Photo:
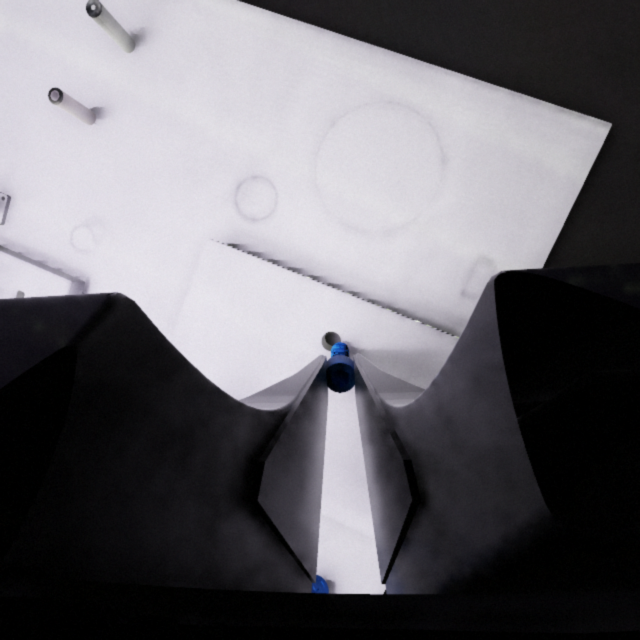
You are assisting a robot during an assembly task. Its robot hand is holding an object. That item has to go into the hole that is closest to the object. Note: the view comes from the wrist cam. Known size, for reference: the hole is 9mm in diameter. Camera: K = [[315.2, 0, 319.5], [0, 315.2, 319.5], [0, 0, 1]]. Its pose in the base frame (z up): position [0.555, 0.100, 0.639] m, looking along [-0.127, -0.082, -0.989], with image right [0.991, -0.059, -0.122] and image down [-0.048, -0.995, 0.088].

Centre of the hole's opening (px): (331, 341)
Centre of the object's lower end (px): (340, 349)
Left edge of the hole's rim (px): (321, 341)
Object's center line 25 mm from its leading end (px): (339, 374)
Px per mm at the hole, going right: 2.1
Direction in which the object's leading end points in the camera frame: [0.06, -0.29, 0.96]
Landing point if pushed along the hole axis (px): (340, 349)
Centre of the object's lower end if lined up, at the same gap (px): (331, 342)
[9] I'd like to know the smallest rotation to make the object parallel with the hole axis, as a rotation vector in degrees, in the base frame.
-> [-12, -3, 0]
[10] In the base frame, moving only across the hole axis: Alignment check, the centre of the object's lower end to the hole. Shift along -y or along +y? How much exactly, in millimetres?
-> +y, 4 mm
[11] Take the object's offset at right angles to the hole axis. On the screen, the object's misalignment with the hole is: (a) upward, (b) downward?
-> (b) downward
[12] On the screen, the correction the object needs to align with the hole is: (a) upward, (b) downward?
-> (a) upward
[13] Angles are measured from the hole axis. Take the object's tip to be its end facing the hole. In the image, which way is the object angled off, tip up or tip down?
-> Tip up
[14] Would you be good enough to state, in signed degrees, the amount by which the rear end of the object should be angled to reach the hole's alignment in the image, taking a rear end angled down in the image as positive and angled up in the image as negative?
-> -12°
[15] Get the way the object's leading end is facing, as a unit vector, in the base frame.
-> [-0.04, 0.20, -0.98]
